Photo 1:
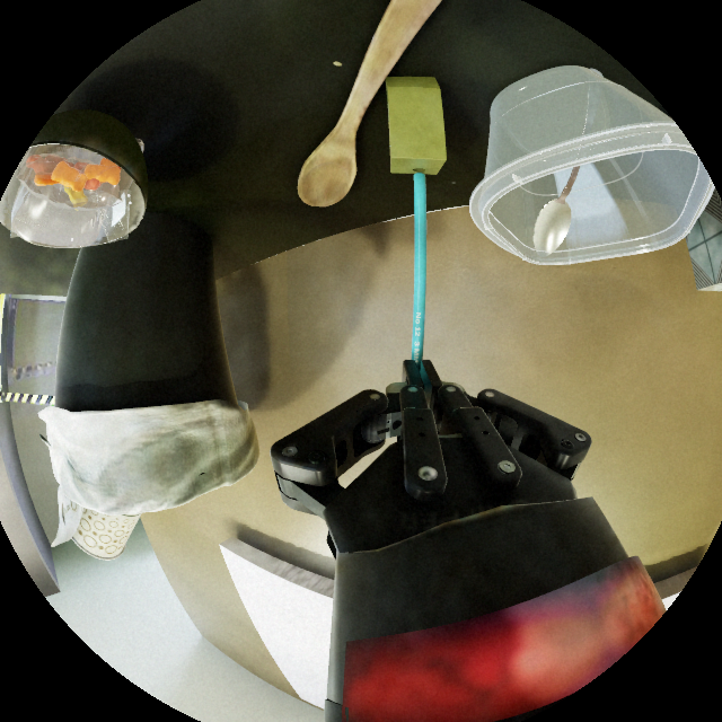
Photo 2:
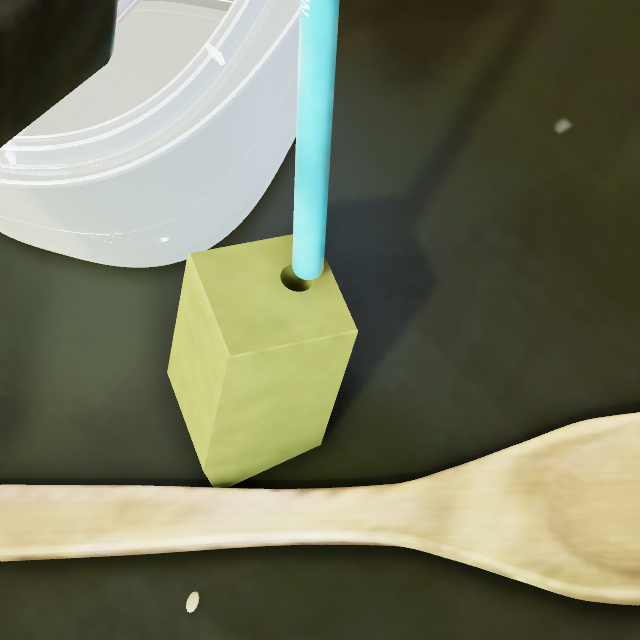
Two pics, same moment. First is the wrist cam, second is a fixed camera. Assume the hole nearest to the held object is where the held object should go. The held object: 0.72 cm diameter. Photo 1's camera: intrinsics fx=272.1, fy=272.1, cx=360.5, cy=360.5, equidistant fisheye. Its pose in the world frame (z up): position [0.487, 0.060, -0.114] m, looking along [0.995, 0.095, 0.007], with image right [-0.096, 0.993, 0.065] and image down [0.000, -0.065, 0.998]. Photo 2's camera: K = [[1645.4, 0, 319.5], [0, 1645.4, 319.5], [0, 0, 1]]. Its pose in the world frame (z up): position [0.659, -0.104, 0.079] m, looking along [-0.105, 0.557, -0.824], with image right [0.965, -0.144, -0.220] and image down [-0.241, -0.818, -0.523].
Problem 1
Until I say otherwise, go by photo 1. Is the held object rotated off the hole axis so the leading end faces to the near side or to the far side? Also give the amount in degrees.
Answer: far side, 9°

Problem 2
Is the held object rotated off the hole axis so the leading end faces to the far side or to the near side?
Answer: far side

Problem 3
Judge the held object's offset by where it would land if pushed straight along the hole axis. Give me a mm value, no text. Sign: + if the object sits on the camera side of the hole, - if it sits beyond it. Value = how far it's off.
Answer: -2.4

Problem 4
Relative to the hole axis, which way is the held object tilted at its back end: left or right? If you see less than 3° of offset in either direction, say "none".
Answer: none
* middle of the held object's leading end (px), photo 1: (419, 174)
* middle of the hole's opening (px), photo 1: (419, 170)
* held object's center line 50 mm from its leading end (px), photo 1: (420, 249)
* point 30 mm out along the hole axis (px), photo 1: (420, 215)
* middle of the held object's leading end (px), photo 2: (307, 268)
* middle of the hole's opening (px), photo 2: (297, 277)
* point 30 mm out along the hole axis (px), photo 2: (319, 194)
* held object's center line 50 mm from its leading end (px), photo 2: (313, 133)
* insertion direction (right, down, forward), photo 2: [-0.17, 0.58, 0.80]
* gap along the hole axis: 2.2 mm
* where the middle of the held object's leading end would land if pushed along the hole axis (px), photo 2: (306, 274)
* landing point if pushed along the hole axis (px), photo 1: (419, 171)
